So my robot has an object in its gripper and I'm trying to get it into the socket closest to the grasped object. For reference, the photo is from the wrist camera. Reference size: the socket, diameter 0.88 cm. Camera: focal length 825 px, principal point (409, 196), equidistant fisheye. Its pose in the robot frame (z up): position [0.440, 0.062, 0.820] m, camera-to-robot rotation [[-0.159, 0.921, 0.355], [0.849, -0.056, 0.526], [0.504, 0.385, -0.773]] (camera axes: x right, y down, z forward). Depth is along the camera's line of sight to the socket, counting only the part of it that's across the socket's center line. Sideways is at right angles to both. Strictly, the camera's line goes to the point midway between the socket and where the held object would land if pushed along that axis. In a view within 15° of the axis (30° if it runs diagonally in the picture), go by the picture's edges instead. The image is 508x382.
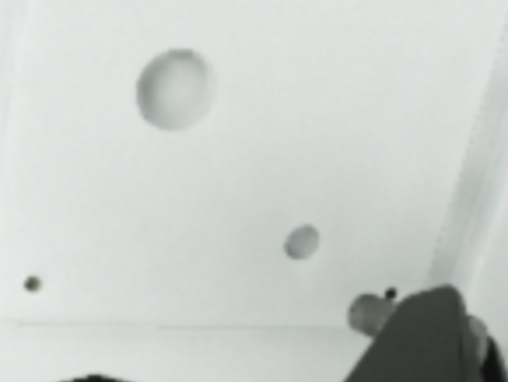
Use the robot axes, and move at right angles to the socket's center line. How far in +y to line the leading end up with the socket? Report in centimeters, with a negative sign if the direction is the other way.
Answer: 0.08
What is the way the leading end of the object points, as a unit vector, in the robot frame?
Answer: [0.21, -0.24, -0.95]
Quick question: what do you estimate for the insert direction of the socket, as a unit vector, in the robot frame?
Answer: [0.00, 0.00, -1.00]
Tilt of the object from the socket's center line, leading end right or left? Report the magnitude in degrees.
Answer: Unclear from this view: probably between 44 degrees left and 11 degrees left. A closer look or another angle would help.
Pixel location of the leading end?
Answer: (362, 312)
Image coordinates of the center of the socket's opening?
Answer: (303, 243)
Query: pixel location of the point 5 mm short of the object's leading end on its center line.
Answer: (379, 318)
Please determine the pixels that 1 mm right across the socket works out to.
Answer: 4.3
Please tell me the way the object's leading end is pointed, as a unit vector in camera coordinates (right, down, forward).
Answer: [-0.71, -0.16, 0.68]
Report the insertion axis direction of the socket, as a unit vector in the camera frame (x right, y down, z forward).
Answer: [-0.50, -0.38, 0.77]
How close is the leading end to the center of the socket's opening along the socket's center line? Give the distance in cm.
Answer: 3.17 cm
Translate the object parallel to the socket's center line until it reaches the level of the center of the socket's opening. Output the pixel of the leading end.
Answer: (299, 244)
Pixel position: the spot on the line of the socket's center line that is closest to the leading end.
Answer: (366, 310)
